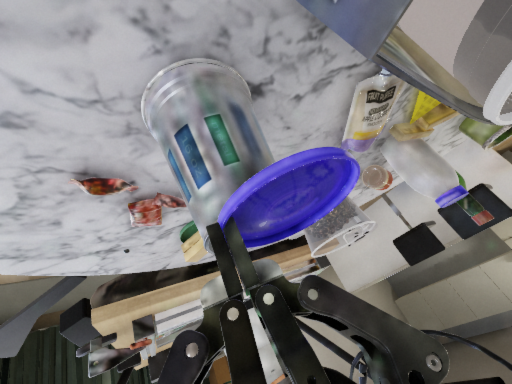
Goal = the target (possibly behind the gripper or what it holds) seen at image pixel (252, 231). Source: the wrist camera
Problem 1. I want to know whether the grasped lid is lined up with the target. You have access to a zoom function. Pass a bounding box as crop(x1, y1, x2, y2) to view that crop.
crop(170, 60, 470, 360)
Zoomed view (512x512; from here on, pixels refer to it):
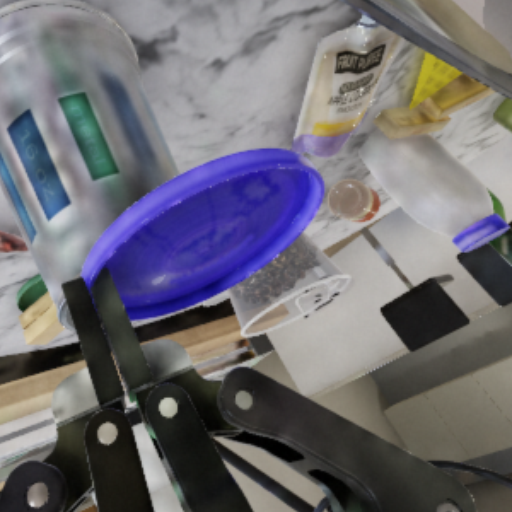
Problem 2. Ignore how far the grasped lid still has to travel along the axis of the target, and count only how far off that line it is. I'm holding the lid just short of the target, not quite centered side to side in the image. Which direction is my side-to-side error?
Rightward.
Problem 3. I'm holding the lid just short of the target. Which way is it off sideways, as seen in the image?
Right.
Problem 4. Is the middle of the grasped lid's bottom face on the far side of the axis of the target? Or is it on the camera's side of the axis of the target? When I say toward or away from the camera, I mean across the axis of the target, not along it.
camera's side
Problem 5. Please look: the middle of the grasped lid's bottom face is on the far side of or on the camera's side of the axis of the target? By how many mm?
20.0 mm to the camera's side
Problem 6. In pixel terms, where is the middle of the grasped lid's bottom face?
(199, 241)
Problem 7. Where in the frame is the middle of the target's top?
(140, 291)
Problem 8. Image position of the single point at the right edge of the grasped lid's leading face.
(312, 184)
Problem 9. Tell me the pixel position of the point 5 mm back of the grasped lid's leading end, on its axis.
(206, 252)
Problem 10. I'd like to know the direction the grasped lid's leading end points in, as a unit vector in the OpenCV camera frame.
[-0.39, -0.78, 0.49]
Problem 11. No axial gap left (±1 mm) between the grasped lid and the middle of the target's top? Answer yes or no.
yes
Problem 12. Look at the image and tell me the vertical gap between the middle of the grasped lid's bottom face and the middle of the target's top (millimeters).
0.8
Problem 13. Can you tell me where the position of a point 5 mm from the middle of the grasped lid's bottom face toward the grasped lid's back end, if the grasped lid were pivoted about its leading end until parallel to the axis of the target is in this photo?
(206, 252)
